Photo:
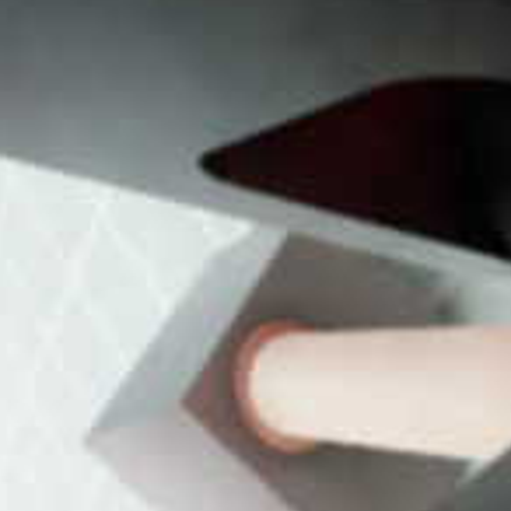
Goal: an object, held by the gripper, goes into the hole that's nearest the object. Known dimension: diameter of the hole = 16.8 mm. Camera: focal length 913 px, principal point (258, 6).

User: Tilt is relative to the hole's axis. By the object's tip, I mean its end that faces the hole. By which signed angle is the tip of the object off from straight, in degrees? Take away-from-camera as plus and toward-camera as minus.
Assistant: +4°

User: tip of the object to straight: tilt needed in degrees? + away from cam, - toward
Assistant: -4°

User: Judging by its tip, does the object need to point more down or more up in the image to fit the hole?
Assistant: down

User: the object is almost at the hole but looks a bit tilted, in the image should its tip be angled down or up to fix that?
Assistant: its tip should be angled down.

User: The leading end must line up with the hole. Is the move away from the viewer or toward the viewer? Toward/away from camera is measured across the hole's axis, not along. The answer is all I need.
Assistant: away

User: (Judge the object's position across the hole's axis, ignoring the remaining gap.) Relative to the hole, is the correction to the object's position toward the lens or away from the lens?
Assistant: Away from the lens

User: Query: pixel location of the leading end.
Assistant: (281, 383)

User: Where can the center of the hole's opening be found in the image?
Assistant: (288, 384)

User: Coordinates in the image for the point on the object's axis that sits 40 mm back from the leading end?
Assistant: (439, 389)

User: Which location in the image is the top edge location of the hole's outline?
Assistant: (272, 335)

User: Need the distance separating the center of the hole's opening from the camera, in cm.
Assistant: 17.0 cm

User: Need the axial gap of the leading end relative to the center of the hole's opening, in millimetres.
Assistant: 2.0 mm

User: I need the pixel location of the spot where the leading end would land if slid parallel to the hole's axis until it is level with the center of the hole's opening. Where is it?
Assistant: (275, 385)
